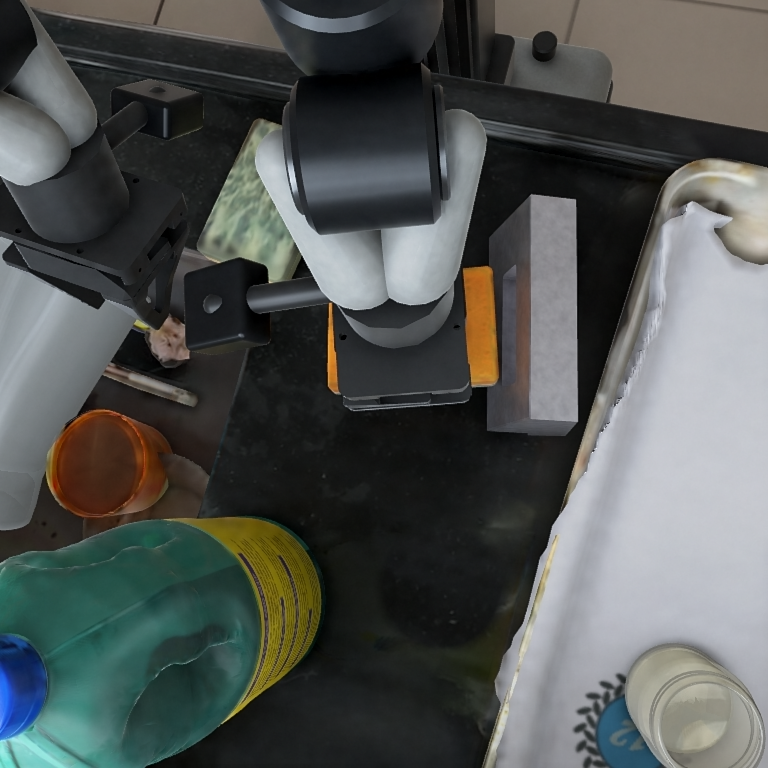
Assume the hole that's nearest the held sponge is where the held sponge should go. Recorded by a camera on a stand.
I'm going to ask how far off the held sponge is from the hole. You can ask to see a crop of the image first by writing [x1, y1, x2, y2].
[240, 140, 570, 470]
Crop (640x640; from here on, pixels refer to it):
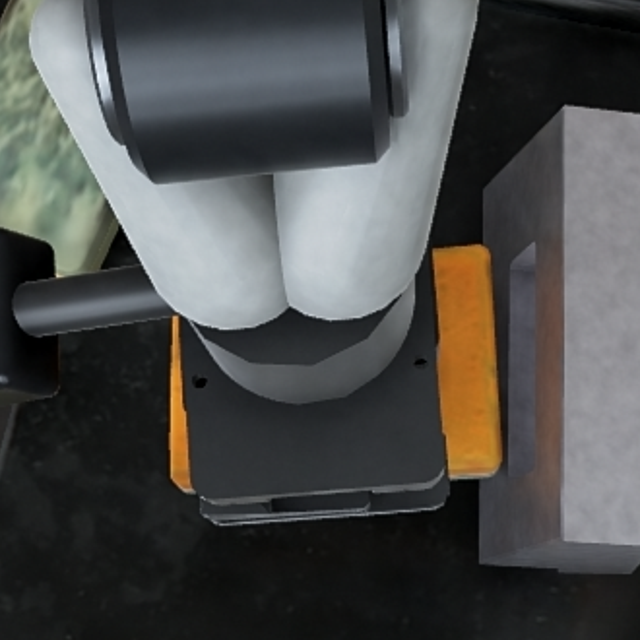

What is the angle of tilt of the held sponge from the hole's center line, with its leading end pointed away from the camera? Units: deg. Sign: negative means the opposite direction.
-14

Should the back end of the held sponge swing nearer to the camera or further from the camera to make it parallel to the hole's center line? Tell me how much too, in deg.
Nearer, 14°

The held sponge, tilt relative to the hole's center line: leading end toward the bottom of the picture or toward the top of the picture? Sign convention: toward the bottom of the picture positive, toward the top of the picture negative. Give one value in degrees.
-8

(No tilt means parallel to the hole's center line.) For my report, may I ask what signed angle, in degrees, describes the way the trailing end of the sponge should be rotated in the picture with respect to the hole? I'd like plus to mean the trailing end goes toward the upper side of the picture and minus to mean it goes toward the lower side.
+8°

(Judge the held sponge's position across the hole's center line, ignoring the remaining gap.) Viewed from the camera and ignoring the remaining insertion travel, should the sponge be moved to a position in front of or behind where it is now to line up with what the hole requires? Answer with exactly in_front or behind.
in_front

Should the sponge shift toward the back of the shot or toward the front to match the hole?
Toward the front
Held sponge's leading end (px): (495, 361)
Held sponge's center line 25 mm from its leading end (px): (417, 365)
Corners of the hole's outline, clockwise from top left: (509, 261), (536, 239), (534, 471), (507, 482)
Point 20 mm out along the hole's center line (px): (461, 357)
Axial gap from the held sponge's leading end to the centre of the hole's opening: 7.5 mm
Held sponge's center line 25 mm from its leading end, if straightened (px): (420, 354)
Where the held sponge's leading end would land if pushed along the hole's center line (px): (517, 362)
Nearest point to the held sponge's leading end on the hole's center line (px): (499, 360)
